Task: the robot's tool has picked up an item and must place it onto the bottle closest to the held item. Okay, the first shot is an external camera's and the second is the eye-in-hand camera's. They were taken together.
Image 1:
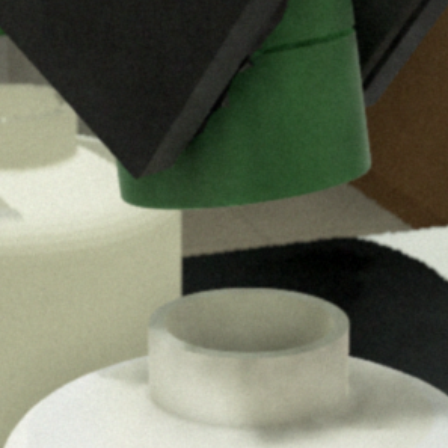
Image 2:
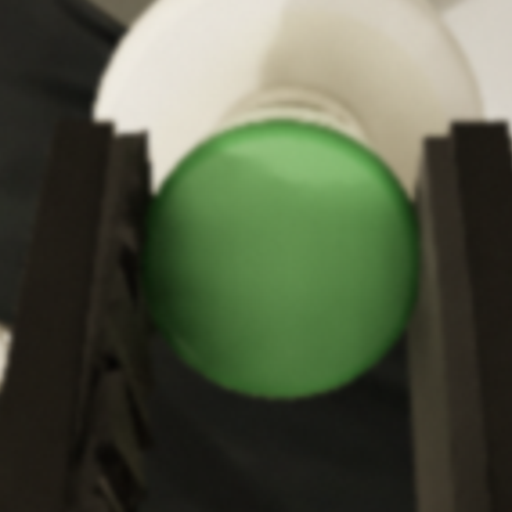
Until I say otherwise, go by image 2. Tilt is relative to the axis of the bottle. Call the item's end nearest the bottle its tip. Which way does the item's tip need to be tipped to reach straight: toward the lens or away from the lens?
Toward the lens, by 10°.
